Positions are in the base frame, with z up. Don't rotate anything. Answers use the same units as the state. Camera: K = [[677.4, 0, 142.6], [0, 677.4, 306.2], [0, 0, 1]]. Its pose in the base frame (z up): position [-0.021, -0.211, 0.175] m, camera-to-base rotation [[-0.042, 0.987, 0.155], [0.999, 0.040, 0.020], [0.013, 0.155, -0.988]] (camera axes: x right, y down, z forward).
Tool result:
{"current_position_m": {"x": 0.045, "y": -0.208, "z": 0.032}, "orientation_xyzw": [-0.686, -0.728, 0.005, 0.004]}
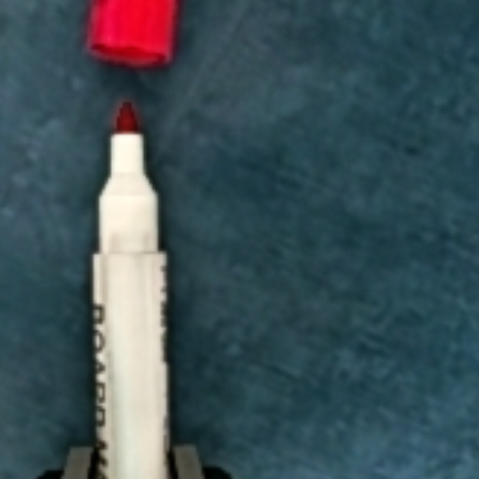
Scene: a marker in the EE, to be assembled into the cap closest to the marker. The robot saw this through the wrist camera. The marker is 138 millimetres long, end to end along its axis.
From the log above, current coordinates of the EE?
{"x": 0.045, "y": -0.208, "z": 0.032}
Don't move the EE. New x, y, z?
{"x": 0.045, "y": -0.208, "z": 0.032}
